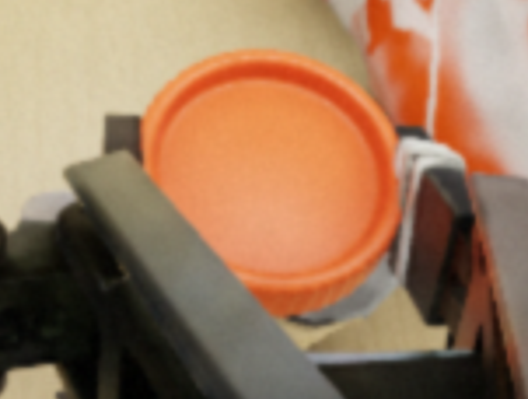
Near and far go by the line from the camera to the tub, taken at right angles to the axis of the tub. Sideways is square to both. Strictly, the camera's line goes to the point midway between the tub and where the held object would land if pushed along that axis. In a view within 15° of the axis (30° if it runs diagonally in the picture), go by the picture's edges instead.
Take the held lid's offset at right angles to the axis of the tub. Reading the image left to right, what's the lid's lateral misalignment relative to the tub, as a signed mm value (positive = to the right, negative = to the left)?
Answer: -12 mm
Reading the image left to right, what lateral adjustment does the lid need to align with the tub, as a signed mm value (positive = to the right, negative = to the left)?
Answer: +12 mm
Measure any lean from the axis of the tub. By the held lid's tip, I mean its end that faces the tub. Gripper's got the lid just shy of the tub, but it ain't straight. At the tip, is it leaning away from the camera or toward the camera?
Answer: Toward
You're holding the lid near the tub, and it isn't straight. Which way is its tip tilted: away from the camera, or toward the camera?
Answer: toward
